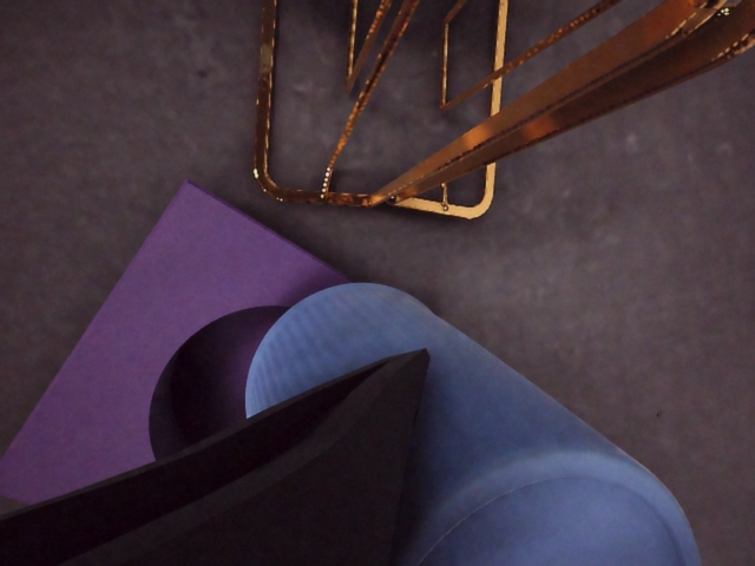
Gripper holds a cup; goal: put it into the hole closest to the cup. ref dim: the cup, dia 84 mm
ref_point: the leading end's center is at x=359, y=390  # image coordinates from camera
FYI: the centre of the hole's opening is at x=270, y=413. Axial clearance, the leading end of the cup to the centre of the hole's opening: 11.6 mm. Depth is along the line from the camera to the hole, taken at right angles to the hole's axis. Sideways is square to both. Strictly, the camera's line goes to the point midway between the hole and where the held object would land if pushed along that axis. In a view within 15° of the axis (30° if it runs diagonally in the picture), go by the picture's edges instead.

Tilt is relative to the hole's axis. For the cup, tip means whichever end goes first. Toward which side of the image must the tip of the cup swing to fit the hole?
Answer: Left
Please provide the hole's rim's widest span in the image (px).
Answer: 232 px
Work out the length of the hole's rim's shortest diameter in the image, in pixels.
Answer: 207 px
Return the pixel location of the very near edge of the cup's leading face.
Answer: x=318, y=291
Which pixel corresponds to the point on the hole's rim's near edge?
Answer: x=225, y=315
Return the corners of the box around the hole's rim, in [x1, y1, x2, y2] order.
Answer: [148, 305, 374, 520]
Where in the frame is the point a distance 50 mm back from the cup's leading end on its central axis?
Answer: x=400, y=450
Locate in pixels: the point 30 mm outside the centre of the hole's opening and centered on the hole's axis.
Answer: x=274, y=447
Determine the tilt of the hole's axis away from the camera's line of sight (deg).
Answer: 21°
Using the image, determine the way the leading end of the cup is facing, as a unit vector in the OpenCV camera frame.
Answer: [-0.26, -0.07, 0.96]
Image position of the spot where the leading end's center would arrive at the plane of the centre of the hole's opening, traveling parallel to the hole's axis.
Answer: x=352, y=381
